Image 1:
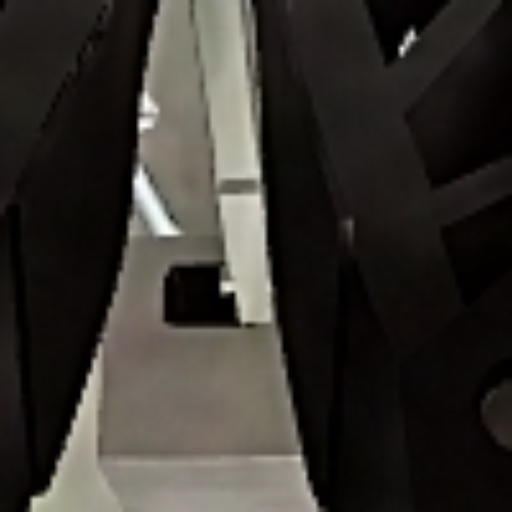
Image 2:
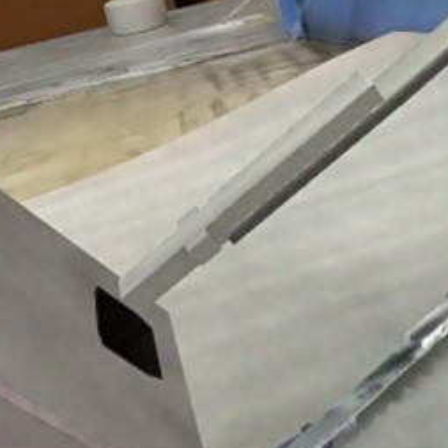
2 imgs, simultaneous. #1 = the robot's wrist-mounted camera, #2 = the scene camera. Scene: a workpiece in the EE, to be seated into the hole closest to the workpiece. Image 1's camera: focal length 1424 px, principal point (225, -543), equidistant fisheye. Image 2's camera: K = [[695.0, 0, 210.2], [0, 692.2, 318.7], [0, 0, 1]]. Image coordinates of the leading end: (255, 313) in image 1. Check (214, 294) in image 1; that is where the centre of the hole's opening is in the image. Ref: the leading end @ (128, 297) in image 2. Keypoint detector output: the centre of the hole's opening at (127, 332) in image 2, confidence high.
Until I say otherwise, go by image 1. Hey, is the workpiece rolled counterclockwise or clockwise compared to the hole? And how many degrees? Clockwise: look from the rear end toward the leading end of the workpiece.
2° counterclockwise
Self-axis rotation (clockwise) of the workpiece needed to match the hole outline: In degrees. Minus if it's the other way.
2
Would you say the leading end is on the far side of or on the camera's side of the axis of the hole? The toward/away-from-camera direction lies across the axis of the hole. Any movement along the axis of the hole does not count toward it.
Camera's side
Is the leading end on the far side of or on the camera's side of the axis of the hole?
Camera's side
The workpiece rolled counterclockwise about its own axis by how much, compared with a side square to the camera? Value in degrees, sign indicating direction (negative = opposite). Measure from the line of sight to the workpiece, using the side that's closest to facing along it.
-4
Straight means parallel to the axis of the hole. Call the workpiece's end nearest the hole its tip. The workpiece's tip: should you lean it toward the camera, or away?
away
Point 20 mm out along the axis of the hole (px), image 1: (201, 230)
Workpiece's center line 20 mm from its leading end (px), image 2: (280, 168)
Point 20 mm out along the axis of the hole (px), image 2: (250, 208)
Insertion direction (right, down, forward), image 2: [-0.69, 0.67, 0.27]
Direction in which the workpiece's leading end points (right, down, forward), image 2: [-0.76, 0.62, 0.22]
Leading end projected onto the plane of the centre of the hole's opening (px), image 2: (93, 333)
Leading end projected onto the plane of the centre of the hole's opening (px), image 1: (257, 329)
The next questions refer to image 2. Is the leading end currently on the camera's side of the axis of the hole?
Yes
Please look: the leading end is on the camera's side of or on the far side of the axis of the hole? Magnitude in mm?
7 mm to the camera's side
